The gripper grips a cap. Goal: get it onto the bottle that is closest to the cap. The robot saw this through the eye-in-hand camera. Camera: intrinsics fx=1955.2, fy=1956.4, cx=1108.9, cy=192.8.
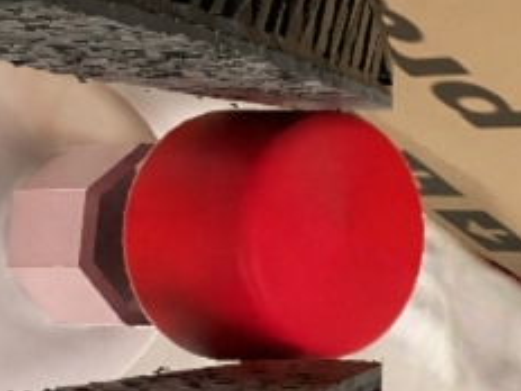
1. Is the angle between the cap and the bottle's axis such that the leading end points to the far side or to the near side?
near side
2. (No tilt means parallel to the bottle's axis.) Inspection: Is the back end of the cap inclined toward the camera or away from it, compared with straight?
The back end is inclined 9° away from the camera.
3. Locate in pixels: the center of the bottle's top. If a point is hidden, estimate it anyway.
x=169, y=235
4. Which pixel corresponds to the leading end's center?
x=219, y=235
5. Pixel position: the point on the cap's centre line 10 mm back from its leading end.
x=300, y=234
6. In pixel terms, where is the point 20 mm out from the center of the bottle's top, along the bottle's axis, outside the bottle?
x=302, y=236
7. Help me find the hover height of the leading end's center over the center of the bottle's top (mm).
7.3 mm
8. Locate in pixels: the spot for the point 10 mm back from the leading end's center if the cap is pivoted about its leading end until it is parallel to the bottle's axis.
x=286, y=235
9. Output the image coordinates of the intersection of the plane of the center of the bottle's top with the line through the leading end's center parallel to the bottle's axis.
x=171, y=234
